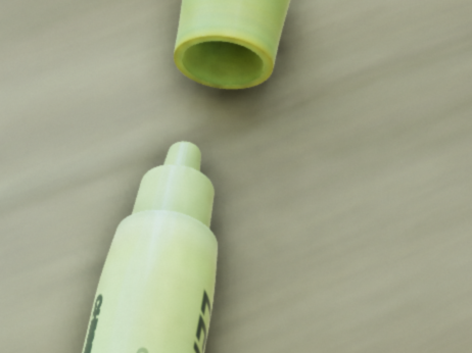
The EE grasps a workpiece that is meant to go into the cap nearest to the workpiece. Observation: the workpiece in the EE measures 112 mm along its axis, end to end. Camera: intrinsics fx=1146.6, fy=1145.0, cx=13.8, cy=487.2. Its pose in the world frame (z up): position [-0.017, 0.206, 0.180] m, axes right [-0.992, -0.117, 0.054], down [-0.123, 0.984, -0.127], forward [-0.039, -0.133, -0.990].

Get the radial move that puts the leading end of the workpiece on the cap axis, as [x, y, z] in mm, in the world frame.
[-2.3, 0.2, 6.8]

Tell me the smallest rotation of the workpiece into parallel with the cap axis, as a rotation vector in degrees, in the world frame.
[-13, 1, 2]

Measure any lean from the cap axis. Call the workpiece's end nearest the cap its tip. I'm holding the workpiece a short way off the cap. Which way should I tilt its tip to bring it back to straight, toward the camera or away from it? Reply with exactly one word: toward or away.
toward

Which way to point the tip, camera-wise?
Toward the camera.

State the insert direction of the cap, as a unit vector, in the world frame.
[-0.09, -1.00, 0.00]

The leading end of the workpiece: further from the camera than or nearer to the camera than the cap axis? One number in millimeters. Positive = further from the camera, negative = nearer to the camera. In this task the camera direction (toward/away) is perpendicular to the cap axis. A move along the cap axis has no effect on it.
+6

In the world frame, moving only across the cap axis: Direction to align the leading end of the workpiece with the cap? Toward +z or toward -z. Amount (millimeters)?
+z, 7 mm

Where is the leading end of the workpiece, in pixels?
(187, 142)

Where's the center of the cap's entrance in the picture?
(222, 63)

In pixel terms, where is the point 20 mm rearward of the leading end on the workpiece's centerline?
(165, 245)

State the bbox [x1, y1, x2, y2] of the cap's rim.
[182, 41, 264, 85]

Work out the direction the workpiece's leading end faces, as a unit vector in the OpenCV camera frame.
[0.22, -0.91, 0.36]

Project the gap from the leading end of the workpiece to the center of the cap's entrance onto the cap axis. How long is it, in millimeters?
11 mm

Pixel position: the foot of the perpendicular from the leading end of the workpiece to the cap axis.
(210, 126)

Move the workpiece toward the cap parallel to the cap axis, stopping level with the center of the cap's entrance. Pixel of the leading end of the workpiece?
(199, 81)
